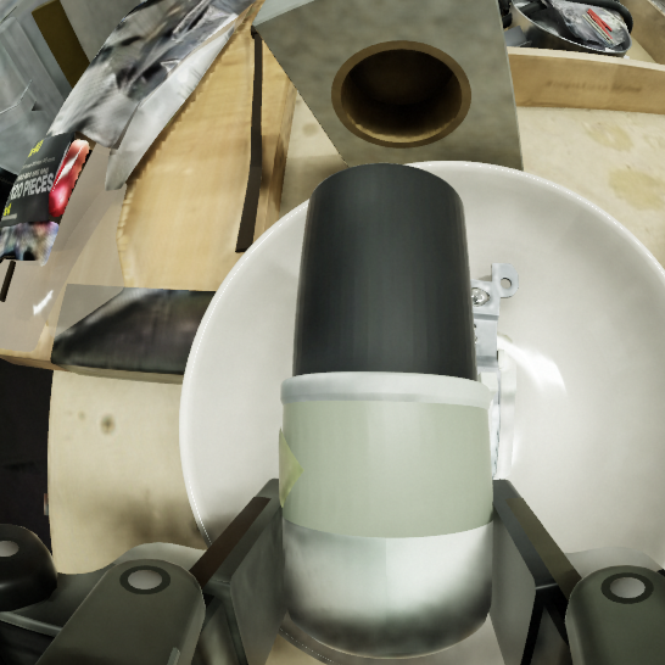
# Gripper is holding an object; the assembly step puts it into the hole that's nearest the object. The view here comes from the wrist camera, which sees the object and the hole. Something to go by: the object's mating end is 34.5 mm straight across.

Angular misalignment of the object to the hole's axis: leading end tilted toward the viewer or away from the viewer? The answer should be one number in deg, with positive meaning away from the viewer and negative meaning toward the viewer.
-3
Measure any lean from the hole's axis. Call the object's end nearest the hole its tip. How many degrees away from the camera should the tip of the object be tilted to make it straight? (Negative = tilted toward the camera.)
3°
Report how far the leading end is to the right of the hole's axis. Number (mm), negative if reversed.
-4.1
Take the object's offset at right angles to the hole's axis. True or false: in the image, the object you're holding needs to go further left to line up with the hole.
False
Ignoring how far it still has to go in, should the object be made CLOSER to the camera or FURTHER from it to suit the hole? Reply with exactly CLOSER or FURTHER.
FURTHER
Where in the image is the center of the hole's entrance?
[401, 100]
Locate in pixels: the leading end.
[385, 207]
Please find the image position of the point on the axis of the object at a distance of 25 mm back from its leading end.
[384, 317]
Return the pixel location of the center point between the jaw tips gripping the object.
[389, 524]
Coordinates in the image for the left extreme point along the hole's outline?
[340, 101]
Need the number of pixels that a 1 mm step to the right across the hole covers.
3.5
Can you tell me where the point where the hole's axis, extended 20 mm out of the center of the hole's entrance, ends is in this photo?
[402, 147]
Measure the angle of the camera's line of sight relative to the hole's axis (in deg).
39
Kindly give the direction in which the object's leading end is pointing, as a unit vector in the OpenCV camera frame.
[0.00, -0.92, 0.40]
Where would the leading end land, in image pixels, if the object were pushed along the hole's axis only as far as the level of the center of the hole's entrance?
[387, 91]
